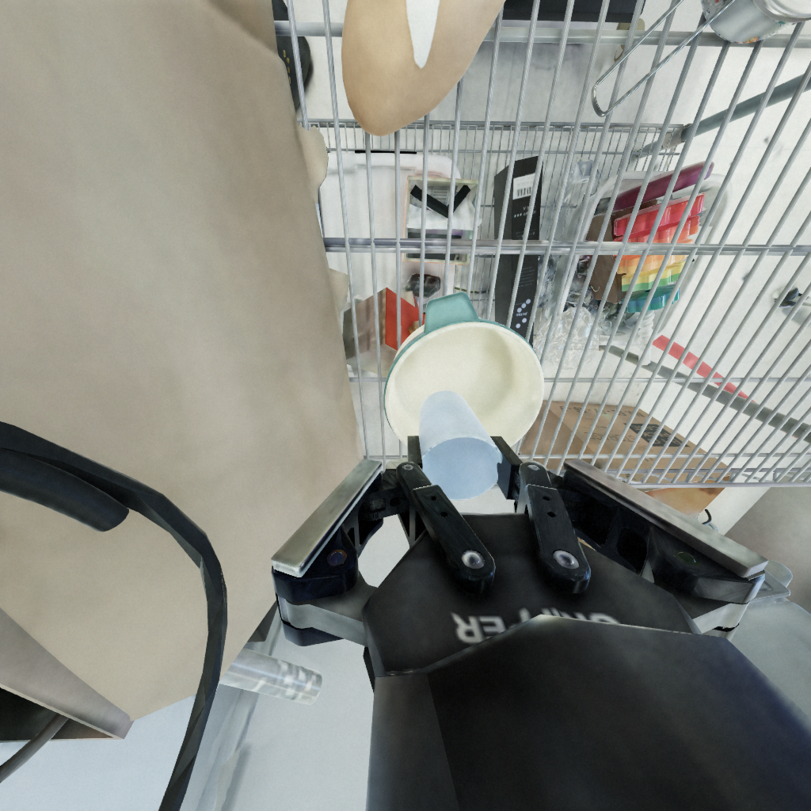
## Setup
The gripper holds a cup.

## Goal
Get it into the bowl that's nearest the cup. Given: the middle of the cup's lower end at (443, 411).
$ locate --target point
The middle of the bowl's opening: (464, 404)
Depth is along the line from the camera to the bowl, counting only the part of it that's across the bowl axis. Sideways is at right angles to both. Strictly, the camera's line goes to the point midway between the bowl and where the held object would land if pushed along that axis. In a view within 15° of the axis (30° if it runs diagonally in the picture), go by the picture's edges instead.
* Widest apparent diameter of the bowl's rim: 155 px
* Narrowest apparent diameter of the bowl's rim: 131 px
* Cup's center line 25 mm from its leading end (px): (448, 429)
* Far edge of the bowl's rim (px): (482, 458)
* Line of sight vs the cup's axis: 32°
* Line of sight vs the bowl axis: 32°
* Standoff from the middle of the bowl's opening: 0.0021 m
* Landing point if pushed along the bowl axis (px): (443, 410)
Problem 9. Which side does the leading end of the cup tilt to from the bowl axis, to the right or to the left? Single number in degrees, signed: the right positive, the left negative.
0
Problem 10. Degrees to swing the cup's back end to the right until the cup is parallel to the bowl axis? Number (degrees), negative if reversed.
0
